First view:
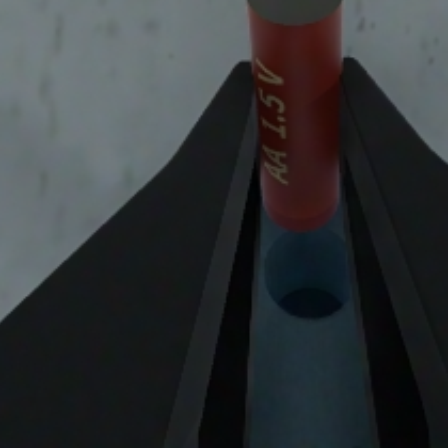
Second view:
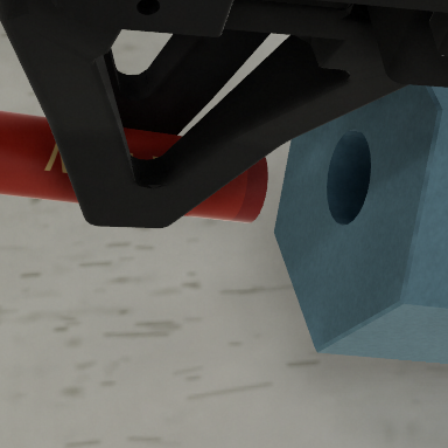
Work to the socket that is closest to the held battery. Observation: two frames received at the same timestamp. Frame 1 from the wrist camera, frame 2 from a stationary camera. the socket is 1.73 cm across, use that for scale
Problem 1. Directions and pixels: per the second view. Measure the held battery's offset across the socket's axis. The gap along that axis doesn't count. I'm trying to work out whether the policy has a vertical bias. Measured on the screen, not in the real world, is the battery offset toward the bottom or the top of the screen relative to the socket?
Bottom
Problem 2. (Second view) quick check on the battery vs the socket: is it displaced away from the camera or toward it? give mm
away from the camera, 2.0 mm
